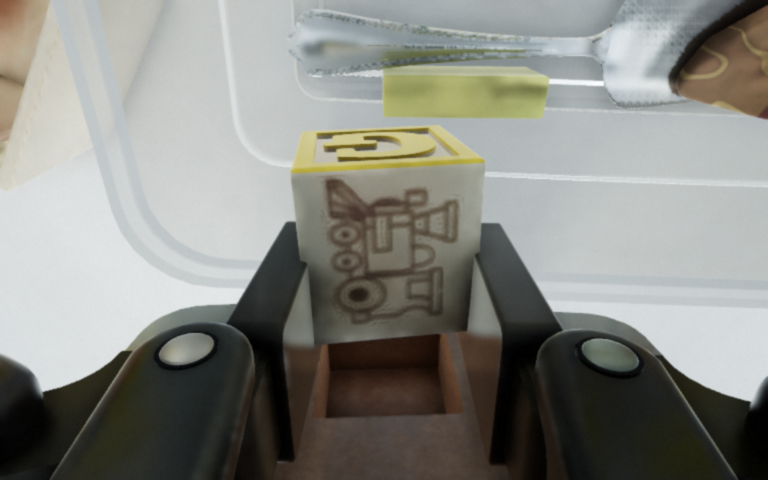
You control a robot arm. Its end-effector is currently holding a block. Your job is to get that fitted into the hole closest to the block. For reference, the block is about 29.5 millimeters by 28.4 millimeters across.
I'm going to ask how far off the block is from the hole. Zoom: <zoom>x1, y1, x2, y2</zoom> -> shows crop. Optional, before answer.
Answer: <zoom>150, 50, 580, 480</zoom>
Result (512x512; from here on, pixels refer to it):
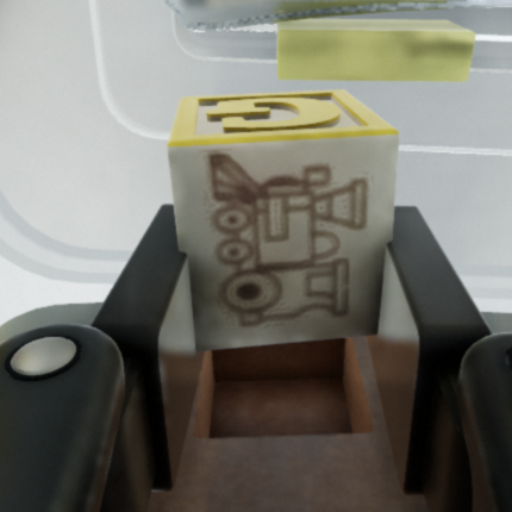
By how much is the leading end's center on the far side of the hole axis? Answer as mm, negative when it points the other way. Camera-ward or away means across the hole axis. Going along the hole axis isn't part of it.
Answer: -1
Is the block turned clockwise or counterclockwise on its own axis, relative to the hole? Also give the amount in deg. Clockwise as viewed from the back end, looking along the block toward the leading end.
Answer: 5° counterclockwise
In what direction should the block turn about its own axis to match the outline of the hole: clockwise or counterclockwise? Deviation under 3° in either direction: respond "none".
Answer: Clockwise
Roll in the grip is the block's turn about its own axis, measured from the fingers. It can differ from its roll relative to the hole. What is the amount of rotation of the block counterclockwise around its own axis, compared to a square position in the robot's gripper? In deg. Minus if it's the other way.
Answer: 7
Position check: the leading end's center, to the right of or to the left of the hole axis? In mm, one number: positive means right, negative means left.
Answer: 0
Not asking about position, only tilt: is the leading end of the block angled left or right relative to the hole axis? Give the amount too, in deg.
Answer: 1° right
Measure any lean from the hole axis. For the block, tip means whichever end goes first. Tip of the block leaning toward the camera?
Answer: Yes
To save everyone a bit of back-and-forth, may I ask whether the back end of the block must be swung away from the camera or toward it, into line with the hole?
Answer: Toward
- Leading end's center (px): [278, 291]
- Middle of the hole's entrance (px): [280, 367]
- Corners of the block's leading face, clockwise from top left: [195, 257], [341, 246], [387, 336], [190, 354]
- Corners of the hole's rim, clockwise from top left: [208, 318], [347, 314], [374, 433], [192, 438]
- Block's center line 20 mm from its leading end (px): [275, 179]
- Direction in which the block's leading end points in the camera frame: [0.02, 0.91, 0.42]
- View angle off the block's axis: 58°
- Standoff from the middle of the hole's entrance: 18 mm
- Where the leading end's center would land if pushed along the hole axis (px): [279, 369]
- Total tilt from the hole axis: 4°
